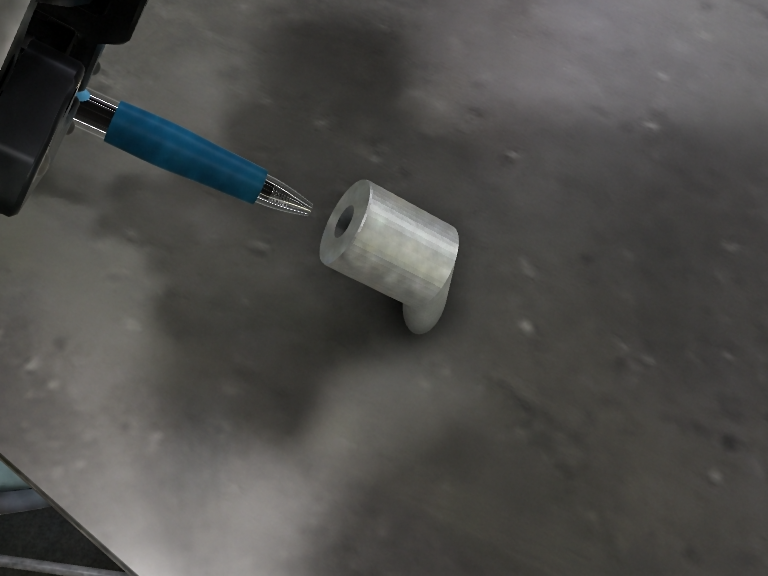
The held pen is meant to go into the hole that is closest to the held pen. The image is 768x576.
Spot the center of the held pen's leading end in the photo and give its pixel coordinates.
[310, 210]

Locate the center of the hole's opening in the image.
[344, 221]

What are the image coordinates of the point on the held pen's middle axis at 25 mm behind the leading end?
[222, 170]

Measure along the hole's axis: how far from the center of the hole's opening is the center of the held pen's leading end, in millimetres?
9.1 mm

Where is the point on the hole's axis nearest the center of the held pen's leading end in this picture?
[314, 206]

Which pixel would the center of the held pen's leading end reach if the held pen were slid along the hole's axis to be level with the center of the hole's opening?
[339, 225]

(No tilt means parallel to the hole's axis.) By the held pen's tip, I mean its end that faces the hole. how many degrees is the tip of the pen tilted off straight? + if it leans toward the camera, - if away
+6°

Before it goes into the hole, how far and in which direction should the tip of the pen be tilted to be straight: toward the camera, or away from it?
6° away from the camera

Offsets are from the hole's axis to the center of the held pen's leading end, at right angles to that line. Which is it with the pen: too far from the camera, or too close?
Too far from the camera, 2.1 mm.

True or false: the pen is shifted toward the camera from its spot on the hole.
False

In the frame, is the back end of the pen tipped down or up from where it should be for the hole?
down

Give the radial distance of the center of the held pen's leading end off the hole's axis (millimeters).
2.5 mm
